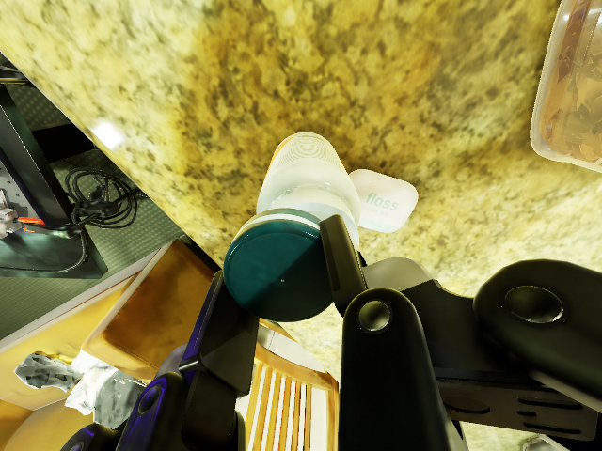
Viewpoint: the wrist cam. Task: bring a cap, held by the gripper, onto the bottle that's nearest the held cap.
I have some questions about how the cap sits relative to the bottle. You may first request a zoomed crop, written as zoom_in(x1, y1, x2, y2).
zoom_in(160, 120, 430, 390)
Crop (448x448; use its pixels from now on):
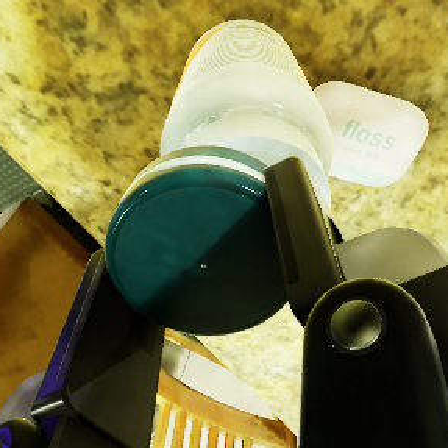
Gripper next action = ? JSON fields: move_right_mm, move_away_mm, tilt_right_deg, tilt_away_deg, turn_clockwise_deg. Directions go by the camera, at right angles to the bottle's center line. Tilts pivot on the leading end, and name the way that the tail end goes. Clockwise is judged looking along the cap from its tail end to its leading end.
{"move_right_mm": 9.4, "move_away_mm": -2.1, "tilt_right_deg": 2, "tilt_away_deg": 7, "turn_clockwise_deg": 0}
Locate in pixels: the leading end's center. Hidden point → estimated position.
(210, 226)
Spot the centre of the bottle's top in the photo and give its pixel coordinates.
(250, 209)
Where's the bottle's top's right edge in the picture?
(331, 210)
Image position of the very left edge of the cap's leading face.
(123, 224)
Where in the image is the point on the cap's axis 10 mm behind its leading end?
(205, 252)
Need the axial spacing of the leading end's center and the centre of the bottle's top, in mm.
4.0 mm
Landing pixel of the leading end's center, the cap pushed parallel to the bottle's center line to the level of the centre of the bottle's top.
(210, 216)
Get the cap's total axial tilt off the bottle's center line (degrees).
7.7 degrees
